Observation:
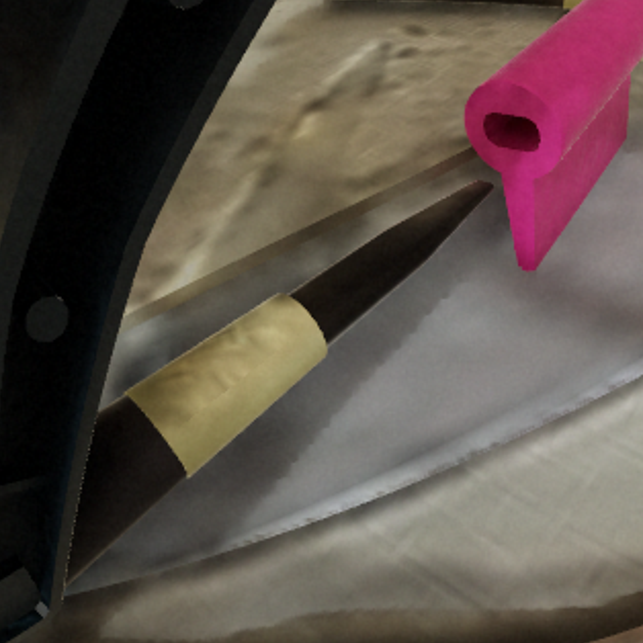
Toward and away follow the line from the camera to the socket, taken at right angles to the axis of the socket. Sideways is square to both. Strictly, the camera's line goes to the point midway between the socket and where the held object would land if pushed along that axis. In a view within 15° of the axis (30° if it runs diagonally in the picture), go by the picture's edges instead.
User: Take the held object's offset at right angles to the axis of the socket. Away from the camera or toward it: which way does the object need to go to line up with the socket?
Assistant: toward
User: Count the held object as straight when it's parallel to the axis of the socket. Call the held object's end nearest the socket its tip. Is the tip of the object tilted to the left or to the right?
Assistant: The tip is tilted to the right.
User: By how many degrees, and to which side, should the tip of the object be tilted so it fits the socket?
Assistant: 6.8° to the left
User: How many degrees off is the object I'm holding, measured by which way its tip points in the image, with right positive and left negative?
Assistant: 6.8°
